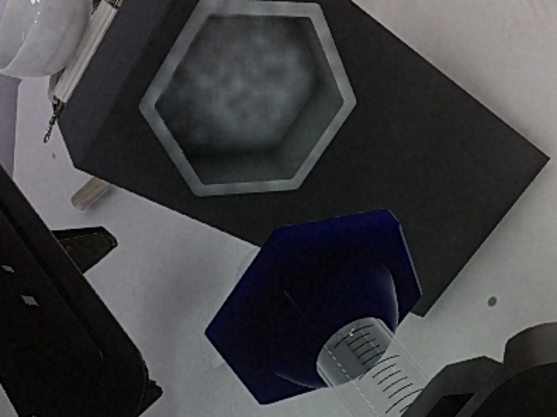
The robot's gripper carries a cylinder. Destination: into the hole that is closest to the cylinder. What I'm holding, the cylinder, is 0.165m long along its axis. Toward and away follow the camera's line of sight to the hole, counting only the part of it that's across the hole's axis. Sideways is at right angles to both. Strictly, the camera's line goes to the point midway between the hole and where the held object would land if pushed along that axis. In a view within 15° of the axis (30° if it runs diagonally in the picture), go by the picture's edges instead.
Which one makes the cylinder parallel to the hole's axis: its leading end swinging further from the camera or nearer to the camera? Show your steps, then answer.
If it were straight, the cylinder would be seen about 44° from end-on
It's seen about 51° from end-on
Its rear end leans 51 - 44 = 7° further from the camera, so its leading end points nearer to the camera
Answer: Further
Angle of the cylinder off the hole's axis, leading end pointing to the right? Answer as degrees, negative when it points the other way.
-3
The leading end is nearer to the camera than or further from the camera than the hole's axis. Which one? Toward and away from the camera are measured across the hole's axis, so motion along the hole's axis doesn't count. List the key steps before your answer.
Leading end at [316, 305], hole at [254, 104]
Gap along the axis ≈ 89.2 mm
Pushed straight in, it lands at [209, 145]
Its miss has a component of 6.0 px further from the camera
Scale that way ≈ 2.82 px/mm
Offset = 6.0 / 2.82 = 2.1 mm
Answer: Further
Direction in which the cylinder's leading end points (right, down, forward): [-0.53, -0.63, 0.57]
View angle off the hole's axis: 30°
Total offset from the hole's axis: 19.7 mm
